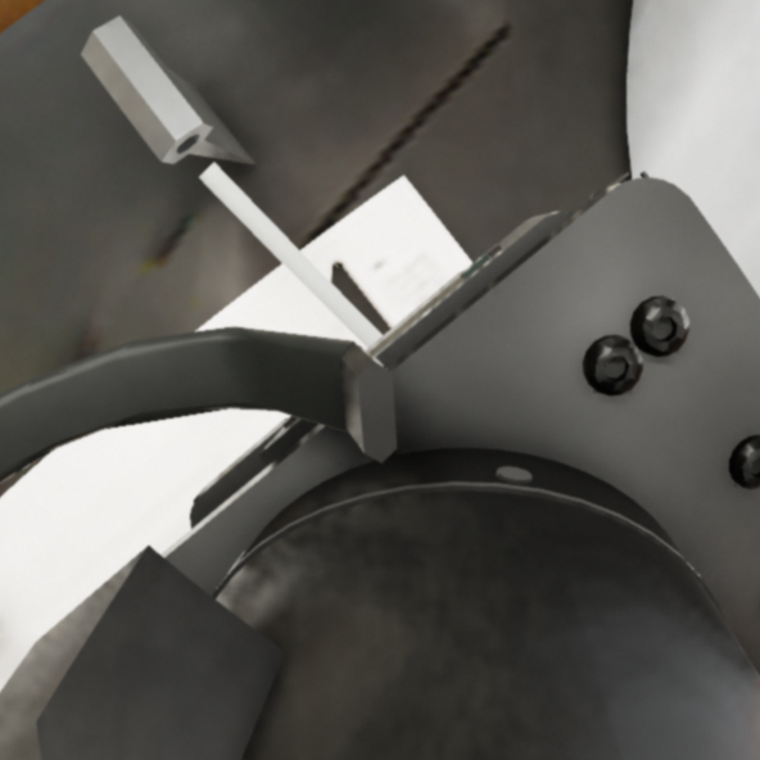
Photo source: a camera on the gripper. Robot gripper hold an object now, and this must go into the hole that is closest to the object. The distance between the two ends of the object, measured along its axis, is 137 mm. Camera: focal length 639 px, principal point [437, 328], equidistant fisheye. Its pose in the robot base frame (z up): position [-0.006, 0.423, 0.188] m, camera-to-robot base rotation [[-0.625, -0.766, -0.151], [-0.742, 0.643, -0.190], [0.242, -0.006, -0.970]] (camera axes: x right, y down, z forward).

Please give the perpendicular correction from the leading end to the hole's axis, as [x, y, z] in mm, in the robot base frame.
[0.0, -0.2, -0.3]
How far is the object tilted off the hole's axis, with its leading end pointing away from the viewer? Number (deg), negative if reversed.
-16
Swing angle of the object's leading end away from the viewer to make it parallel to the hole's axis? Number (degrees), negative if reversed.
16
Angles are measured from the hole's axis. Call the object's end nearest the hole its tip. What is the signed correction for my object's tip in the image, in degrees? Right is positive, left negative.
5°
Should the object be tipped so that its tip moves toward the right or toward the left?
Its tip should move toward the right.
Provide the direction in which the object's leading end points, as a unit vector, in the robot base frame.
[0.96, 0.11, 0.27]
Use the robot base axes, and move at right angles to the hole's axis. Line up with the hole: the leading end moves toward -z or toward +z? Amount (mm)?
0.3 mm -z
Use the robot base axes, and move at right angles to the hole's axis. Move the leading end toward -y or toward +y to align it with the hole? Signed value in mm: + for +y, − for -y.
-0.2
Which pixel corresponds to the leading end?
[206, 169]
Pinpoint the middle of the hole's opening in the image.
[187, 144]
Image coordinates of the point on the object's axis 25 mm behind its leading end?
[287, 252]
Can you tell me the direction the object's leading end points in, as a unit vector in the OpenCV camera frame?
[-0.62, -0.66, -0.43]
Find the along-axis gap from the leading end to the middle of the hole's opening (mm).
7.1
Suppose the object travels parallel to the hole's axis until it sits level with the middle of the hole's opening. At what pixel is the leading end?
[186, 144]
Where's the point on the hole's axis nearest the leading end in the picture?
[207, 169]
